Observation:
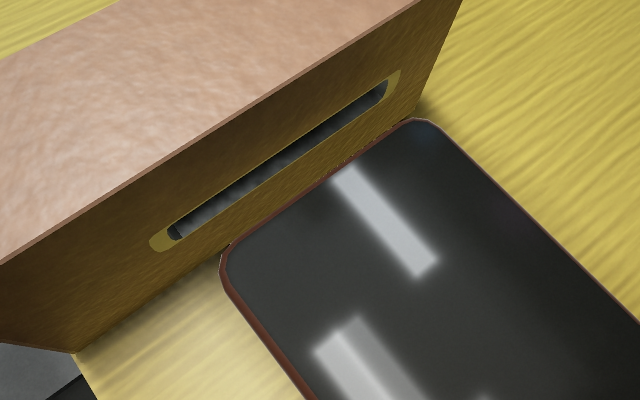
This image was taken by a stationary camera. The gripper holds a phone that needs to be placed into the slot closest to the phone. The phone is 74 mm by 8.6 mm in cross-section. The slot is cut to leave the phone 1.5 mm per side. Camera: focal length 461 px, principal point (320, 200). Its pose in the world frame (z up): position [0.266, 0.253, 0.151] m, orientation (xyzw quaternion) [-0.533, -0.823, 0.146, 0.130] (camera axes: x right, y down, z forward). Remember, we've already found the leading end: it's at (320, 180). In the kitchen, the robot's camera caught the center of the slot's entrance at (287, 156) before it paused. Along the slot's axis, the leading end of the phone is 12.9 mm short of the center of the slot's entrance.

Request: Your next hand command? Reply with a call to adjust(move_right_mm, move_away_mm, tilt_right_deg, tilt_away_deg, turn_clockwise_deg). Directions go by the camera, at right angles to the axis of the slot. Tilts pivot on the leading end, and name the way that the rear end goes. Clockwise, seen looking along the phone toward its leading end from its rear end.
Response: adjust(-2.4, 3.5, 0, 0, -2)

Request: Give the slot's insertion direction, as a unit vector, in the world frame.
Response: [-0.46, -0.89, 0.00]

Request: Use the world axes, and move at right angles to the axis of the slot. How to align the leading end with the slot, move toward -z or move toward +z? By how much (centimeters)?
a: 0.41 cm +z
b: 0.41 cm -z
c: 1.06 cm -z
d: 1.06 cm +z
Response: b

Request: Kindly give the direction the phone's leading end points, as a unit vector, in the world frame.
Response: [-0.45, -0.89, 0.00]

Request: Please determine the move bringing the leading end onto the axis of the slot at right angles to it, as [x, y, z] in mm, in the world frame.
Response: [1.1, -0.6, -4.1]

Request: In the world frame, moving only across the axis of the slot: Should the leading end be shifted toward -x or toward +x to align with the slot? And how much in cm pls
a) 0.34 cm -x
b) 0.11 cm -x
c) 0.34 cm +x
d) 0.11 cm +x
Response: d
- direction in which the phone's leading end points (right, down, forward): [-0.64, -0.73, 0.26]
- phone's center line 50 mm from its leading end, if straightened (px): (452, 330)
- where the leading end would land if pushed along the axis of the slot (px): (290, 147)
